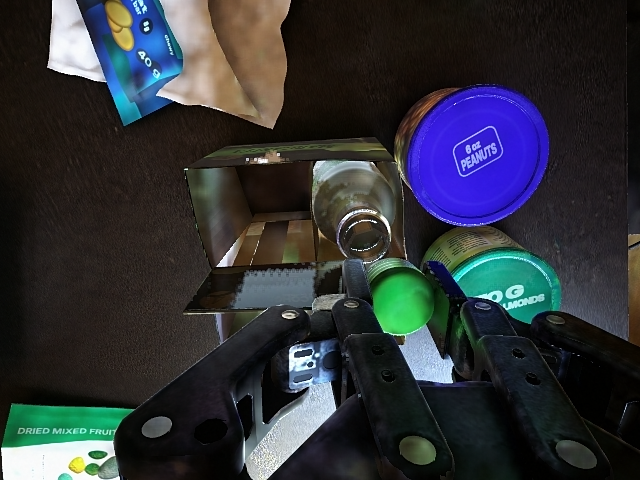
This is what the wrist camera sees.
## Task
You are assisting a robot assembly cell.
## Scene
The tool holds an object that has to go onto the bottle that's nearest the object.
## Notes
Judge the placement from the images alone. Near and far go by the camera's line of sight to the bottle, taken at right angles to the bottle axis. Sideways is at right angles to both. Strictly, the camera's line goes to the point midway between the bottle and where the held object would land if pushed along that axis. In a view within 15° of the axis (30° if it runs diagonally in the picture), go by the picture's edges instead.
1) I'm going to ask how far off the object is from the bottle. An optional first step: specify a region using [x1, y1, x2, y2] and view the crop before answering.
[290, 190, 450, 350]
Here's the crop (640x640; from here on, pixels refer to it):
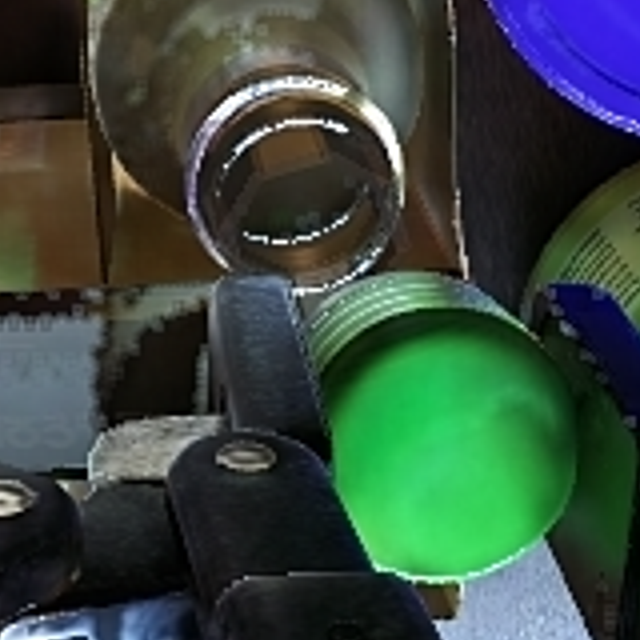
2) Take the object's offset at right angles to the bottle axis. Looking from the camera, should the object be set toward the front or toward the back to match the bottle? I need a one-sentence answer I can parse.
It should be set toward the front.
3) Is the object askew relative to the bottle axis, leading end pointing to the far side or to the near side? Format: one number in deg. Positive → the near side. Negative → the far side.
-12
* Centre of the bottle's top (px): (314, 242)
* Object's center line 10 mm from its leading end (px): (425, 424)
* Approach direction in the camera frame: [-0.02, -0.34, 0.94]
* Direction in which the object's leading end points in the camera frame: [-0.01, -0.13, 0.99]
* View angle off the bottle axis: 22 degrees
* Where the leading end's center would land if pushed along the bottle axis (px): (379, 330)
